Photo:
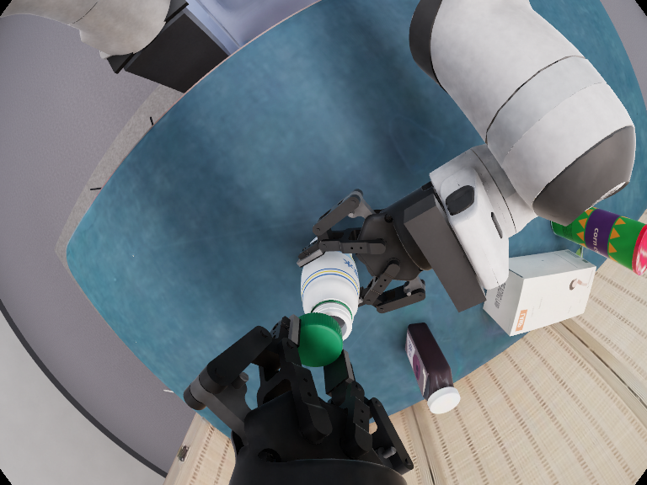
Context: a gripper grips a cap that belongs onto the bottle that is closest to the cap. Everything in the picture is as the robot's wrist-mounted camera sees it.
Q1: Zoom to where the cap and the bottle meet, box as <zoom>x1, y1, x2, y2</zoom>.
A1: <zoom>250, 270, 370, 390</zoom>
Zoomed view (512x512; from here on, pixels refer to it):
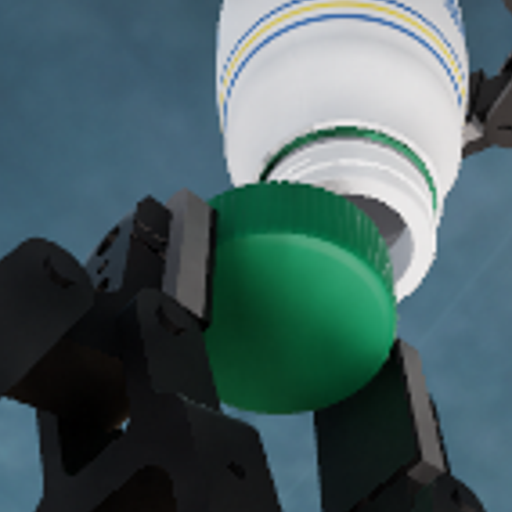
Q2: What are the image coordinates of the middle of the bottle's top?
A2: [346, 249]
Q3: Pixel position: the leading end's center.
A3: [278, 276]
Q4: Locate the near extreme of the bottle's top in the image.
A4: [348, 175]
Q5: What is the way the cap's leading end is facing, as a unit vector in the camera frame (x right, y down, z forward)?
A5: [-0.03, -0.26, 0.97]
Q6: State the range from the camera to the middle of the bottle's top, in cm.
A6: 23.0 cm
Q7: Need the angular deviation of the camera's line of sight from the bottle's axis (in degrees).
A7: 35
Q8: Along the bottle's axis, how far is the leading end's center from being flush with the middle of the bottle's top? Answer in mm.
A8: 12.2 mm
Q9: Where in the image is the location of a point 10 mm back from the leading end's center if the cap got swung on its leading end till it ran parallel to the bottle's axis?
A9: [276, 309]
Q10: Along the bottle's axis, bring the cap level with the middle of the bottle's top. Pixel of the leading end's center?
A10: [280, 239]
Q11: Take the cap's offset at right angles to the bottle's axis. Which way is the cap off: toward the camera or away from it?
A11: Toward the camera, 2.2 mm.
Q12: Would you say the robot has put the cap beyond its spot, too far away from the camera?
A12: No
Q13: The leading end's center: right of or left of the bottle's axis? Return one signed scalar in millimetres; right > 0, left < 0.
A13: -12.7
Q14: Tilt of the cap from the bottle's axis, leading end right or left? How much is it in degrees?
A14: 2° left
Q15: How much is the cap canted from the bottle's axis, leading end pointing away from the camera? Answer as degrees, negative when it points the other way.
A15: +2
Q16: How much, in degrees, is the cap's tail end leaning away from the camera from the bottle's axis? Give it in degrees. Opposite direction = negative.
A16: -2
